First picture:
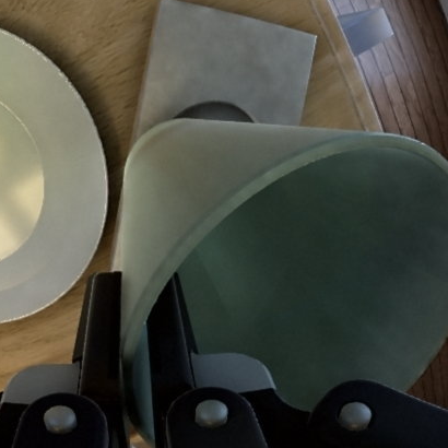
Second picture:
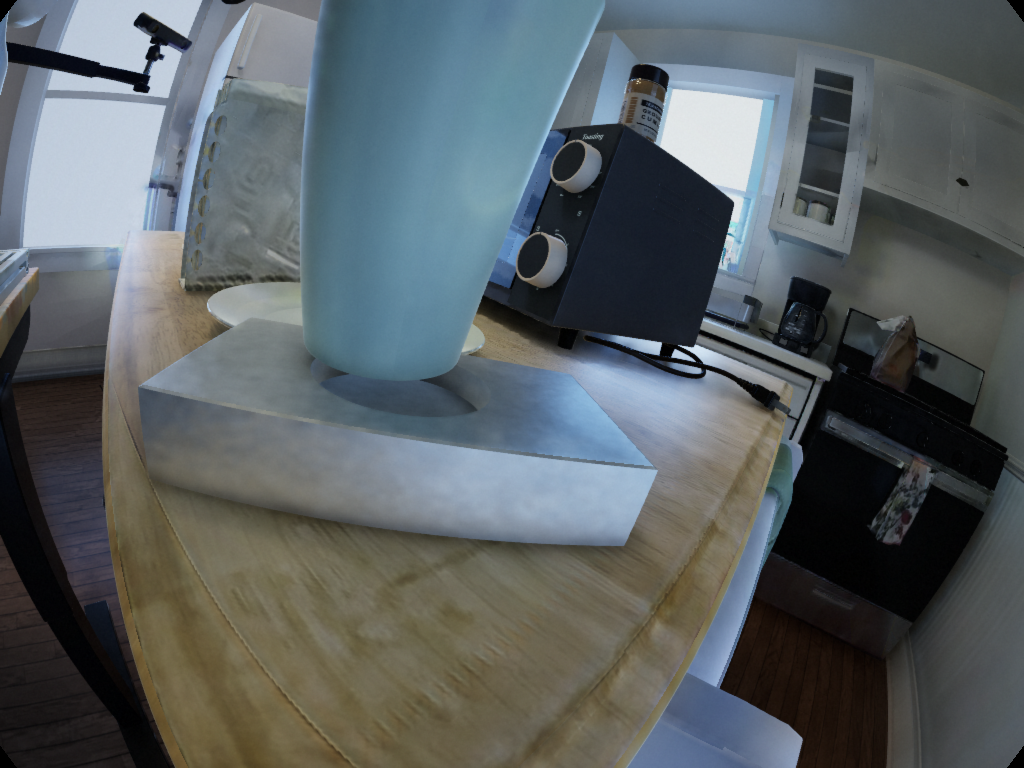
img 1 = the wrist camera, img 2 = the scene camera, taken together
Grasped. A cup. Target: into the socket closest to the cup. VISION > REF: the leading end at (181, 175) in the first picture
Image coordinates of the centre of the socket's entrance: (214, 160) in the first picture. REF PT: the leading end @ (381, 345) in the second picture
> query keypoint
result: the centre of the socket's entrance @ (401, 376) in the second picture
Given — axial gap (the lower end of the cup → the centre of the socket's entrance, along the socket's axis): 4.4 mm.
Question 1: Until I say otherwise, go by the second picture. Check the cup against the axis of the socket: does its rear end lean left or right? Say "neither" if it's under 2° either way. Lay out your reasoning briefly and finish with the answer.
Leading end at (381, 345)
50 mm back along its center line: (407, 199)
If it were straight, that would be at (410, 199)
The difference has a component of 2.9 px left
At about 3.1 px/mm, that's 2.9 / 3.1 = 0.9 mm
Its rear end leans asin(0.9 / 50) = 1° that way, so its leading end points right
=> neither
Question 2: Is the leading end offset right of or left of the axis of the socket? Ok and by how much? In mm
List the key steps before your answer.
Leading end at (381, 345), socket at (401, 376)
Gap along the axis ≈ 4.4 mm
Pushed straight in, it lands at (379, 357)
Its miss has a component of 24.7 px left
Scale that way ≈ 2.99 px/mm
Offset = 24.7 / 2.99 = 8.3 mm
=> Left, 8.3 mm
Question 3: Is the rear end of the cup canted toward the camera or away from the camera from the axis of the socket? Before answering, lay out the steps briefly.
If it were straight, the cup would be seen about 74° from end-on
It's seen about 68° from end-on
Its rear end leans 74 - 68 = 6° toward the camera, so its leading end points away from the camera
=> Toward
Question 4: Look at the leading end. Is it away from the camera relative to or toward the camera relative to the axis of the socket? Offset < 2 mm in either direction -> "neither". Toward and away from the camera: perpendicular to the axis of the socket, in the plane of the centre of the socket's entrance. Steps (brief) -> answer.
The second picture: leading end at (381, 345), socket at (401, 376)
The first picture: leading end at (181, 175), socket at (214, 160)
Let g be the gap along the axis, d the offset away from the second picture's camera, and s the offset to the right in the second picture
s ≈ -8.2 mm
In the second picture it looks 9.2 mm out along the axis: 0.94 g + 0.33 d + 0.01 s = 9.2
In the first picture it looks -6.3 mm out along the axis: 0.31 g - 0.78 d - 0.54 s = -6.3
Solving: g = 4.4 mm, d = 15.5 mm
=> Away
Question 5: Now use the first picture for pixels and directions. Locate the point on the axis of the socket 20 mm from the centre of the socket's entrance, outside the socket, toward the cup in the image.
(224, 170)
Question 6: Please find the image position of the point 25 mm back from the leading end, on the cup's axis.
(196, 192)
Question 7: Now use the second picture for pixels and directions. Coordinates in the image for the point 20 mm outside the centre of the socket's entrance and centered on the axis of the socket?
(412, 314)
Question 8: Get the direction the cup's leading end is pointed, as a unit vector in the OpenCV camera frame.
[-0.24, 0.88, 0.40]
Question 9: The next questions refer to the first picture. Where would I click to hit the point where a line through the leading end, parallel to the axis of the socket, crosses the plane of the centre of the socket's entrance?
(179, 173)
